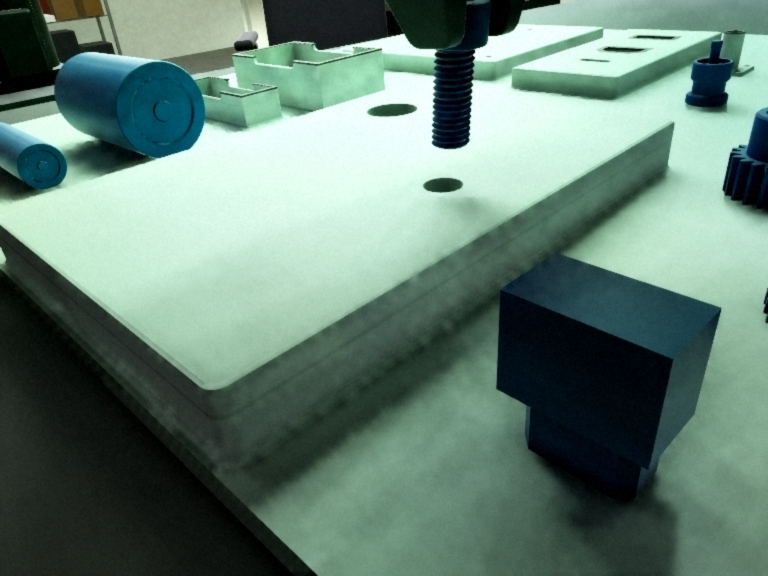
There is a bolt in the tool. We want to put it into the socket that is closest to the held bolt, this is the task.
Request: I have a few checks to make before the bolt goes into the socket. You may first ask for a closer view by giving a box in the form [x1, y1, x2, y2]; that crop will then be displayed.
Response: [370, 10, 580, 220]
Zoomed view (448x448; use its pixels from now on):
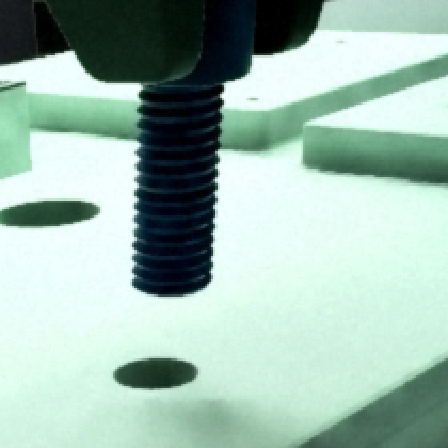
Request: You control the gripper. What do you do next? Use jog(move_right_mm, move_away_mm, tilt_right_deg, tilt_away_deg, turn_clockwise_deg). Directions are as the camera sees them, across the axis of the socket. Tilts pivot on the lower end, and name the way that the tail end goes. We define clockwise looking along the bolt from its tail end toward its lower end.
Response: jog(-1.9, 1.5, -4, 3, 0)
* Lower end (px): (171, 284)
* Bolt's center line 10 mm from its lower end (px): (176, 185)
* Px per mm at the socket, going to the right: 9.4
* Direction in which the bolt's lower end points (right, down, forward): [0.02, 0.83, 0.56]
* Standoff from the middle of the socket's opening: 10 mm
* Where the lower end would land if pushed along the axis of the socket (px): (173, 377)
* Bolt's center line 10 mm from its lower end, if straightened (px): (169, 183)
